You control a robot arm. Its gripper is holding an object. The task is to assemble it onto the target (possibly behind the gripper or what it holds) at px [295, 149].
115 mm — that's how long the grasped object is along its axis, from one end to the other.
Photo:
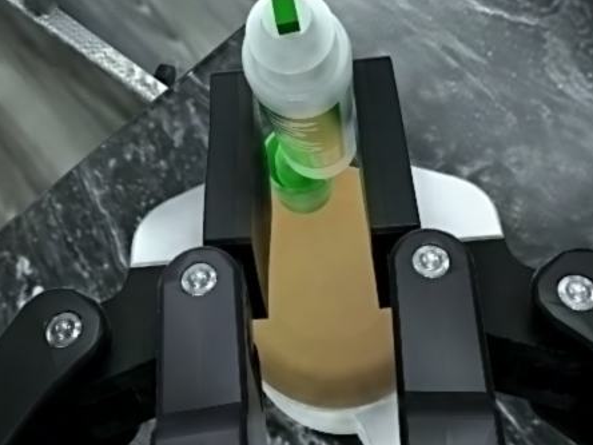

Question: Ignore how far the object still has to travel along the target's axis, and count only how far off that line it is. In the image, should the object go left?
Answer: Yes
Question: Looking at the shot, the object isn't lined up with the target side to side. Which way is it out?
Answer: Right
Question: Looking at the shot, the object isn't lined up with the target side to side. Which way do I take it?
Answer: Left
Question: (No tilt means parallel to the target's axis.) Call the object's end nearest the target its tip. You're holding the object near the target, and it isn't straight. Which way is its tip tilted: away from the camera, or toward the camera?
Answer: away
